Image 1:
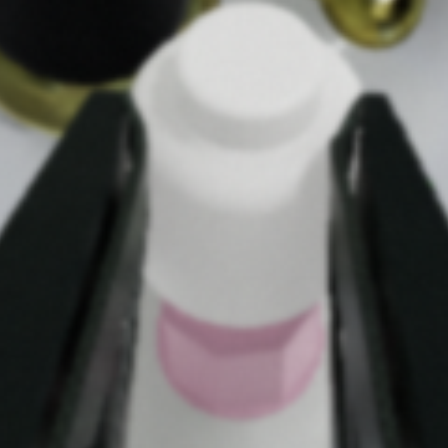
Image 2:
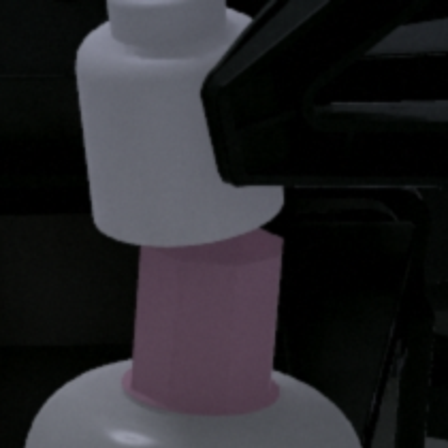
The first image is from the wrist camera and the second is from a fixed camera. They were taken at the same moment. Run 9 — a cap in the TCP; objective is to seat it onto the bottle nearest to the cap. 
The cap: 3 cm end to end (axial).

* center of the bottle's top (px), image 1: [237, 278]
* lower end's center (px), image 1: [242, 230]
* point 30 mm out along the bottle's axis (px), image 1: [234, 161]
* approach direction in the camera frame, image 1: [0.02, 0.49, 0.87]
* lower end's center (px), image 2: [188, 208]
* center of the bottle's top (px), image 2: [213, 241]
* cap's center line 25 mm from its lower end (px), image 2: [167, 18]
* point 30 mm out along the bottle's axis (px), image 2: [232, 8]
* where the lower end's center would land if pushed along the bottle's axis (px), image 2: [185, 243]
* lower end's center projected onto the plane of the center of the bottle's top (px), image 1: [242, 246]

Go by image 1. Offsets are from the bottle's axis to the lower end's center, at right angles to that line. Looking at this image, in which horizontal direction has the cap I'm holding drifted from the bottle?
To the right.

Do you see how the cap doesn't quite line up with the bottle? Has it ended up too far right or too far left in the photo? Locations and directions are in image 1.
It's ended up too far right.

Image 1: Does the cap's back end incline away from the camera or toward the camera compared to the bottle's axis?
away

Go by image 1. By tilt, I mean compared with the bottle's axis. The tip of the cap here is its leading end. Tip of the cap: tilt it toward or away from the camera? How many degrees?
Away, 11°

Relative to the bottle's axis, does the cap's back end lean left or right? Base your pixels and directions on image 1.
right

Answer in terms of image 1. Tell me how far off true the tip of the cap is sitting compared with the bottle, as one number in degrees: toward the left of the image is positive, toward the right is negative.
2°

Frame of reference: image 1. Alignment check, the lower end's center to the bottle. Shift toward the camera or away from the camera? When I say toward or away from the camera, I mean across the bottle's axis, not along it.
toward

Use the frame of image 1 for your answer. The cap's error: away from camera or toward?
Away from the camera.

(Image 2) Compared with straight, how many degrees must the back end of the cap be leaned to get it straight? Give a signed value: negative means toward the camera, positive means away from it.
+5°

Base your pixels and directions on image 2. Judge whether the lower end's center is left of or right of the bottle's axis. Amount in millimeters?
left, 3 mm
